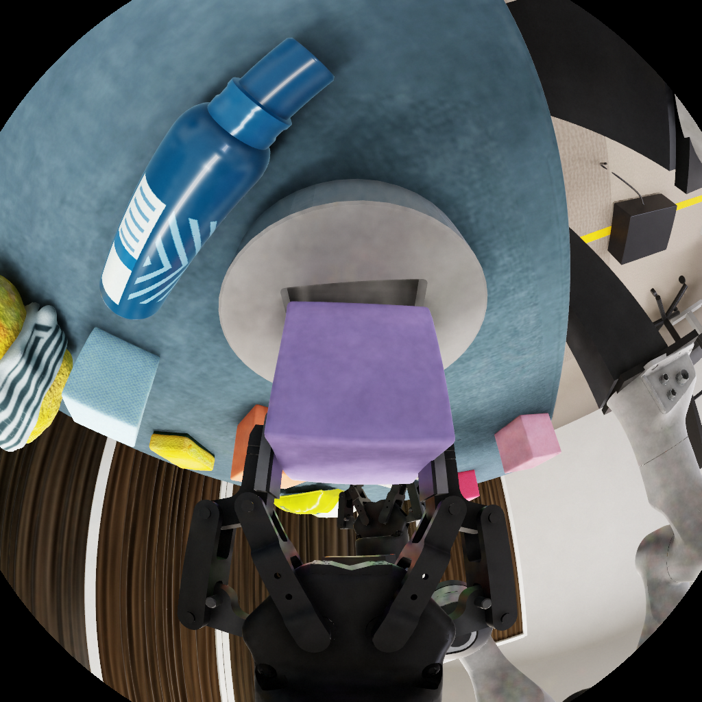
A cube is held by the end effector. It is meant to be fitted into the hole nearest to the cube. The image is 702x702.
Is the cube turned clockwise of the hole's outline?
Yes.
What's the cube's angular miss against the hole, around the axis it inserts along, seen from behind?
4 degrees clockwise
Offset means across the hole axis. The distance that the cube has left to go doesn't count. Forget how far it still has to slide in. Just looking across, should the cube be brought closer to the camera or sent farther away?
closer
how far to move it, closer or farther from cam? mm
closer, 7 mm
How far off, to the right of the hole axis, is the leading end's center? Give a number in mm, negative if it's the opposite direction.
-1
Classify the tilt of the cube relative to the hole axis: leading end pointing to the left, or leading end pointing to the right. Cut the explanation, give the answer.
Right
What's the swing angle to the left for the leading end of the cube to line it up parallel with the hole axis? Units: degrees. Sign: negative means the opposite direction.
4
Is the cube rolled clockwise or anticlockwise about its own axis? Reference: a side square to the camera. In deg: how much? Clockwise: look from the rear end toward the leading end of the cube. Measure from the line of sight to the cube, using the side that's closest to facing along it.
Clockwise, 3°
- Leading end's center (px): [355, 346]
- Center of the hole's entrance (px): [355, 332]
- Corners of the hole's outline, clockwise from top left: [278, 287], [428, 278], [410, 365], [302, 373]
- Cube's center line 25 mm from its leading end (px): [355, 384]
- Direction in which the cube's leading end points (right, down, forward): [0.01, -0.79, 0.61]
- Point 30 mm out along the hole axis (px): [359, 377]
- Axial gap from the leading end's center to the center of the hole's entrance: 4 mm
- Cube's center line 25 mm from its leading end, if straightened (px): [358, 383]
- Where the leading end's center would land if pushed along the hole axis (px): [355, 341]
